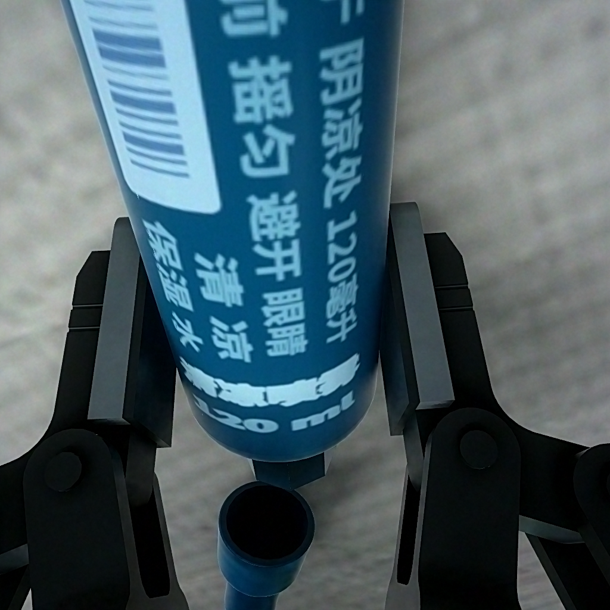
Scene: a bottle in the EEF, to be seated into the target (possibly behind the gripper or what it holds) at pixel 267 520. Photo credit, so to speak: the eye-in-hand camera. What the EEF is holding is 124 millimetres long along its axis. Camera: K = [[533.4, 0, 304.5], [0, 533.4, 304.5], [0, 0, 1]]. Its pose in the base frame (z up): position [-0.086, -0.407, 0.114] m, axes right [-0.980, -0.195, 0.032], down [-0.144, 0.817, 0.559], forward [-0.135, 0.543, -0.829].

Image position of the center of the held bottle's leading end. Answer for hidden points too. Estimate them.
(290, 447)
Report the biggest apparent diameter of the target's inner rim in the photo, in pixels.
82 px
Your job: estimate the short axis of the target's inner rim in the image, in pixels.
73 px
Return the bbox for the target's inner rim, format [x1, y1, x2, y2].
[226, 485, 307, 558]
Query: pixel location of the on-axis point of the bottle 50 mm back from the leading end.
(272, 293)
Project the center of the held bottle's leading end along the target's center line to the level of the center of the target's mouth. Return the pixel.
(270, 537)
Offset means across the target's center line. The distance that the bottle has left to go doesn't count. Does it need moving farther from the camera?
Yes.
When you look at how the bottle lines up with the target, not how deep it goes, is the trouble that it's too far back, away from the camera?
No
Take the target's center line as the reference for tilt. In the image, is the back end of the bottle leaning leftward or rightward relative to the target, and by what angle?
Leftward, 11°
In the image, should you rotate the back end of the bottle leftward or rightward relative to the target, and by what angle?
Rightward, 11°
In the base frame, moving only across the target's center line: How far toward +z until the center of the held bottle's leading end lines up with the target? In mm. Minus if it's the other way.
-5.5
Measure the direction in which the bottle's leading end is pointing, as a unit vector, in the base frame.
[-0.24, 0.96, -0.15]
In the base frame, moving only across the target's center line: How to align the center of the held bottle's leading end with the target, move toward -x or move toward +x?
+x
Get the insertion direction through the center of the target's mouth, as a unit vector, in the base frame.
[-0.03, 1.00, 0.00]
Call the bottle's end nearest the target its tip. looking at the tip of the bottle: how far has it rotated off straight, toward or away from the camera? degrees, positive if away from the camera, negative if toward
+11°
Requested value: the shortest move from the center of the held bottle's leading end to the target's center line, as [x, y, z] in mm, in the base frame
[0.8, 0.0, -5.5]
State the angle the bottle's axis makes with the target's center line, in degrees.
15°
